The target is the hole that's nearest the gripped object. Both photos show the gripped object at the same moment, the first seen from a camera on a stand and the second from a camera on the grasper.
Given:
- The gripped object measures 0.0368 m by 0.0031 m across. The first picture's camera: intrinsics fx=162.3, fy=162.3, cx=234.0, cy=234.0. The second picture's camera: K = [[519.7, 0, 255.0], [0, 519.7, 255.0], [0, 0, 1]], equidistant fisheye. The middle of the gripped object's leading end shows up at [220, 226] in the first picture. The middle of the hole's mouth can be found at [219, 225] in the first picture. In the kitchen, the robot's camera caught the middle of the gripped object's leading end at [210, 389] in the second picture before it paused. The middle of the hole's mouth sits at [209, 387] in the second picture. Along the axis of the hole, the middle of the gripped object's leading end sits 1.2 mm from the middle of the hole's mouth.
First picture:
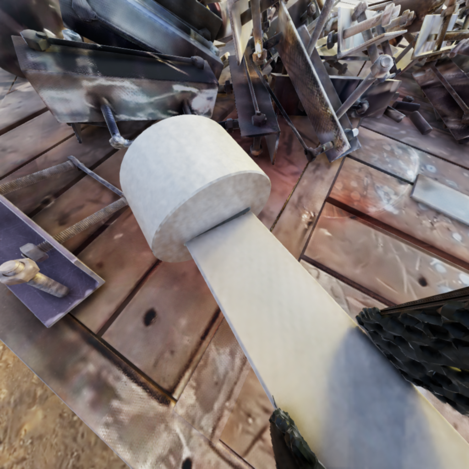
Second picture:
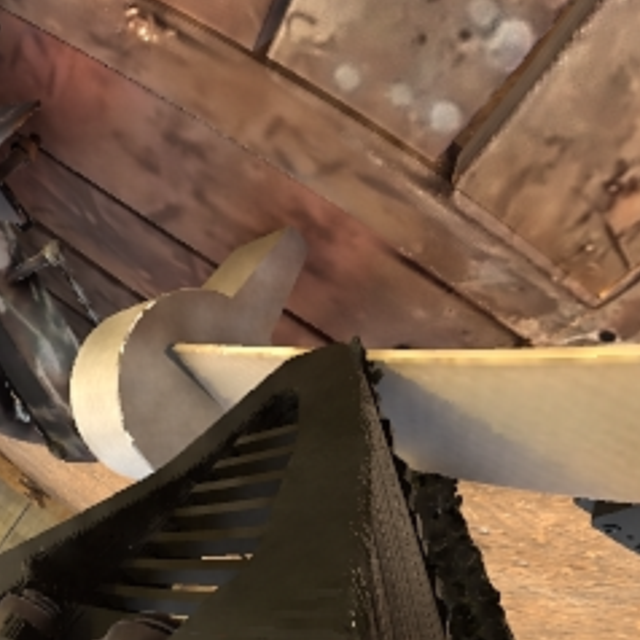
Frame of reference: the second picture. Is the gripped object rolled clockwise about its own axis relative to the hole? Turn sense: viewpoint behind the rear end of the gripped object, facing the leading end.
yes
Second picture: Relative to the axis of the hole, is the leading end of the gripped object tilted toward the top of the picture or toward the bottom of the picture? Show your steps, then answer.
Leading end at [210, 389]
50 mm back along its center line: [321, 407]
If it were straight, that would be at [337, 371]
The difference has a component of 32.5 px toward the bottom of the picture
At about 4.29 px/mm, that's 32.5 / 4.29 = 7.6 mm
Its rear end leans asin(7.6 / 50) = 9° that way, so its leading end points toward the top of the picture
Answer: up
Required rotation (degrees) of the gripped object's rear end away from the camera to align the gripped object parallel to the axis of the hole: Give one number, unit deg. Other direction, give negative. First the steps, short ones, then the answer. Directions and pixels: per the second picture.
Leading end at [210, 389]
50 mm back along its center line: [321, 407]
If it were straight, that would be at [337, 371]
The difference has a component of 17.5 px nearer to the camera
At about 2.84 px/mm, that's 17.5 / 2.84 = 6.2 mm
Its rear end leans asin(6.2 / 50) = 7° that way, so its leading end points further from the camera
Answer: 7
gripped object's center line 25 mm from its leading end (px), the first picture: [250, 267]
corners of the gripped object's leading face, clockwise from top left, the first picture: [184, 241], [251, 210], [250, 214], [186, 245]
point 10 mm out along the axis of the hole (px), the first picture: [230, 241]
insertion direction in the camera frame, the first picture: [-0.55, -0.78, 0.30]
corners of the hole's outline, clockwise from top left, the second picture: [171, 340], [252, 418], [245, 430], [163, 352]
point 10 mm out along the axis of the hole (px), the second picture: [229, 385]
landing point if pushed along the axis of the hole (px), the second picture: [208, 389]
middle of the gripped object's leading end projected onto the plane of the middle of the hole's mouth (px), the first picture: [219, 225]
